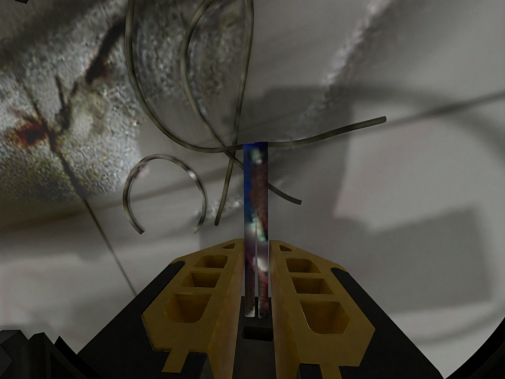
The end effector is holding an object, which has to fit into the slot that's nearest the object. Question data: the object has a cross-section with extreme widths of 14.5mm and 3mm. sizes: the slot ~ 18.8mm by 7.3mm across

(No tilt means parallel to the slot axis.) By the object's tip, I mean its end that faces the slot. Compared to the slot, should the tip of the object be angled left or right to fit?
Right.
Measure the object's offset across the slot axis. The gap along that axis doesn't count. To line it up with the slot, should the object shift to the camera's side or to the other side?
the camera's side
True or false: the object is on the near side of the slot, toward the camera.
False
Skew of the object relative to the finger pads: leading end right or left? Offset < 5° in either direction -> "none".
none
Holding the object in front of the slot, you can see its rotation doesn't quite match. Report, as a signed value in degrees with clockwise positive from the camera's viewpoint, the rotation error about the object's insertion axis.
-9 degrees
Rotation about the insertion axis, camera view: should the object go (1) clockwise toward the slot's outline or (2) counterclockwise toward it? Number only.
1
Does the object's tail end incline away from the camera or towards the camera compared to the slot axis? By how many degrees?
3° towards
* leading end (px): (256, 315)
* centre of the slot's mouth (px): (257, 333)
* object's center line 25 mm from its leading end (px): (256, 283)
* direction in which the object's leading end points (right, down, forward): [0.01, 0.95, 0.30]
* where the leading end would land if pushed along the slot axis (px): (257, 319)
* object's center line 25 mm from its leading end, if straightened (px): (250, 283)
